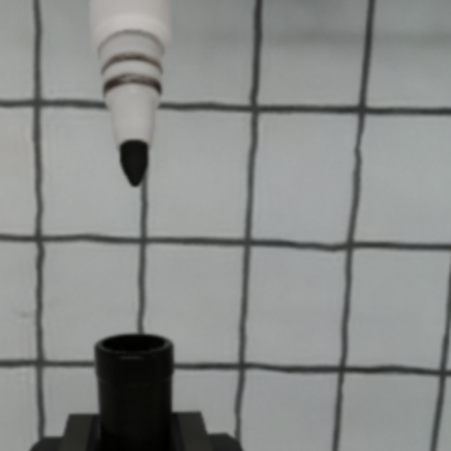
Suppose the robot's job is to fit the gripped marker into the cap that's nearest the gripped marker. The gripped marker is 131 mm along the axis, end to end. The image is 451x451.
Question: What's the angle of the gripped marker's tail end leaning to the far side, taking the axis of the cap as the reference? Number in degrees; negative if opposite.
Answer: 30

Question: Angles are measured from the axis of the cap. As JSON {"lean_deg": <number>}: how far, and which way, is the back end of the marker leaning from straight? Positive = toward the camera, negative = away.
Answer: {"lean_deg": -30}

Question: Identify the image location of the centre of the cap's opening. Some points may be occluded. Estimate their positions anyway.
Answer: (133, 342)

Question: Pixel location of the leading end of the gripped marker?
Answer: (135, 185)

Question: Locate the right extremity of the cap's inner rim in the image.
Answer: (165, 342)

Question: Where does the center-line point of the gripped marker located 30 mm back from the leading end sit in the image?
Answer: (130, 48)

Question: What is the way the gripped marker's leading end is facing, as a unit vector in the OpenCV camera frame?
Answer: [0.02, 0.95, -0.30]

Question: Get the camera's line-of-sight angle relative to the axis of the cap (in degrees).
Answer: 74°

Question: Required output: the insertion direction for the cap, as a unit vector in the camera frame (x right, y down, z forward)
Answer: [0.03, 0.97, 0.22]

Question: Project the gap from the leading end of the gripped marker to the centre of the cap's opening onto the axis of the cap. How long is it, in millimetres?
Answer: 32 mm

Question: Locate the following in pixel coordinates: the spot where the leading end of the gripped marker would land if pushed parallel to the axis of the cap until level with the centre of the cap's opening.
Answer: (138, 349)

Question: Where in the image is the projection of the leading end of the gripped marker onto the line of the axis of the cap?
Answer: (129, 184)
